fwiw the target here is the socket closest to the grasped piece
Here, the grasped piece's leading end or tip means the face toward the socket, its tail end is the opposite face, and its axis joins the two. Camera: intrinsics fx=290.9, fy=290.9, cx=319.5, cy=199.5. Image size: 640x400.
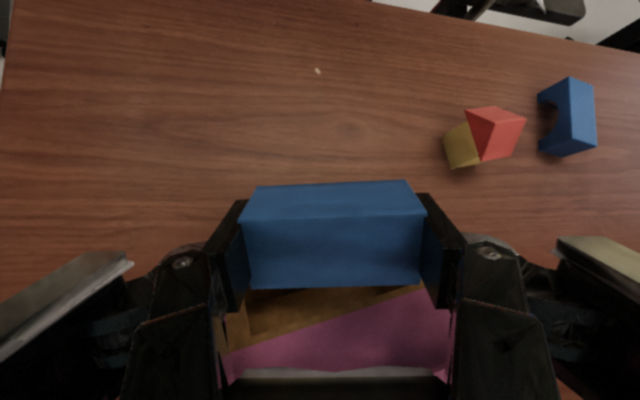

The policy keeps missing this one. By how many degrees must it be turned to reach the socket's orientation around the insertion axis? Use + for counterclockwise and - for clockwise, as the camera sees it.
22°
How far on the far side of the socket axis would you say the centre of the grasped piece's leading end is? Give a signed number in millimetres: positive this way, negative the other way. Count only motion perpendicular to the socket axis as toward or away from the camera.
-2
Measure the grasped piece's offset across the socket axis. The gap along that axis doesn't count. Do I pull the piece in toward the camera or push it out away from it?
Push it out away from the camera, 2 mm.
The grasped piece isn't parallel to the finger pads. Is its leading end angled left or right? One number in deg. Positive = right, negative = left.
0
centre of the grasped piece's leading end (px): (333, 262)
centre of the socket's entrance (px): (321, 280)
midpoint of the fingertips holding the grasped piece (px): (331, 214)
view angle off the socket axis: 50°
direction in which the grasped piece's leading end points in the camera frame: [0.06, 0.90, 0.42]
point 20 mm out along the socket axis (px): (318, 240)
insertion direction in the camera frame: [0.05, 0.91, 0.42]
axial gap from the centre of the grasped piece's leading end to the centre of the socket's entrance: 11 mm
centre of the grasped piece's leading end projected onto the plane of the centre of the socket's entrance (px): (334, 283)
